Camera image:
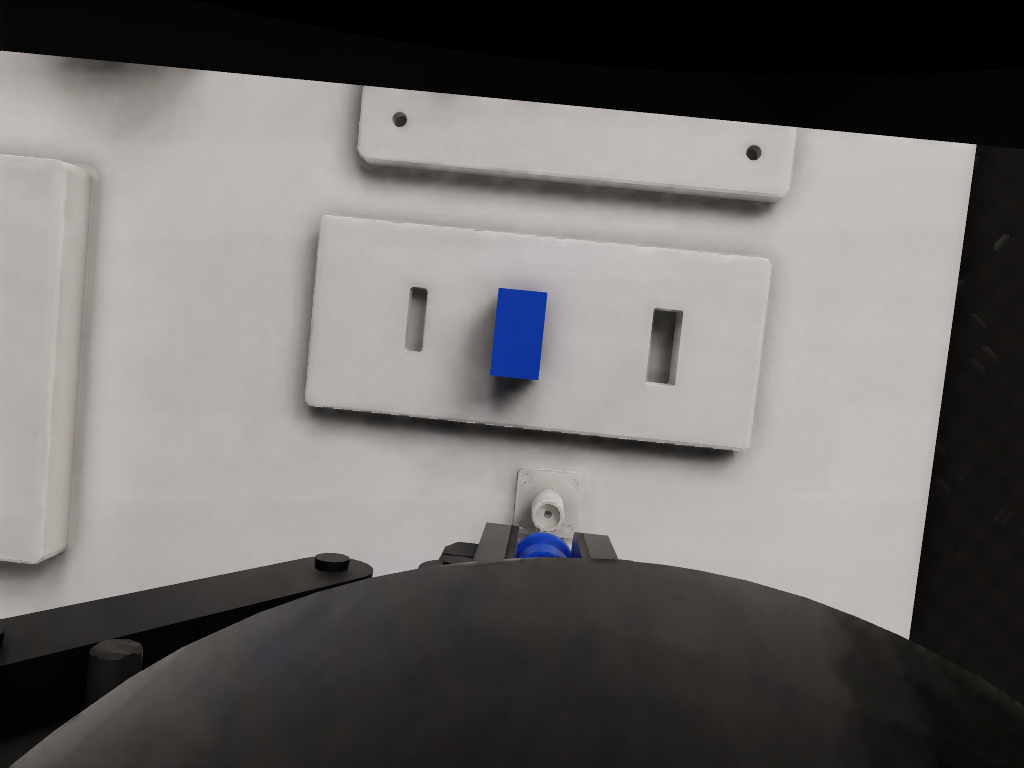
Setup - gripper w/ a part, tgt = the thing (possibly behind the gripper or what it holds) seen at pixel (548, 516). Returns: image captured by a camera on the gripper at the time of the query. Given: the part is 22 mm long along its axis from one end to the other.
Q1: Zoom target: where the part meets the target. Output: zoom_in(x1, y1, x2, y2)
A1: zoom_in(490, 480, 640, 630)
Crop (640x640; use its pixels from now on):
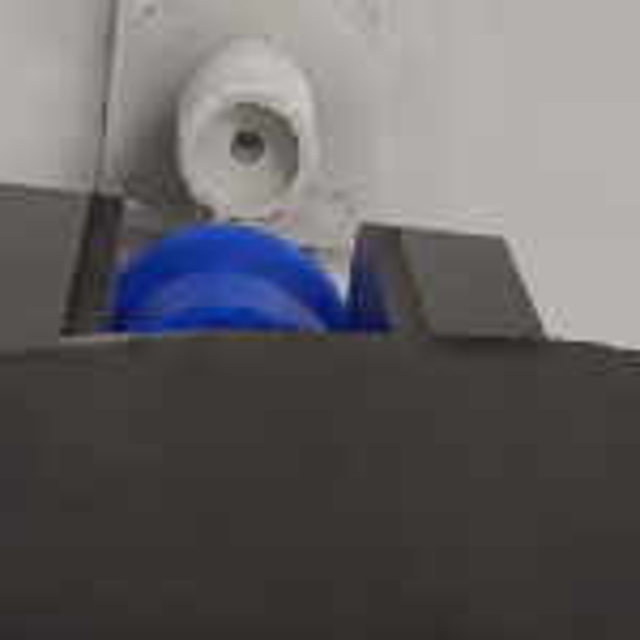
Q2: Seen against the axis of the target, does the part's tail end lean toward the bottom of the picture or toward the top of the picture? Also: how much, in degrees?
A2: 0°
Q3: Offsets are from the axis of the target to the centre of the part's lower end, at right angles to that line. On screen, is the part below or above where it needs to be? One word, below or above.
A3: below
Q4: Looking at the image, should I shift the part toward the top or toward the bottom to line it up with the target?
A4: Shift it toward the top of the image.
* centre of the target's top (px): (247, 155)
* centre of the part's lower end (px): (220, 356)
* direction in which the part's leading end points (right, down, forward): [0.03, -0.06, 1.00]
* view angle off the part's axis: 15°
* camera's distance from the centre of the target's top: 21.4 cm
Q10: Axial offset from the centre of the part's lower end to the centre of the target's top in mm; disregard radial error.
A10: Hard to tell when looking along the axis: probably 23 to 45 mm. A side view would settle it.
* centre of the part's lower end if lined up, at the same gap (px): (250, 301)
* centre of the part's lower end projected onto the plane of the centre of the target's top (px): (222, 202)
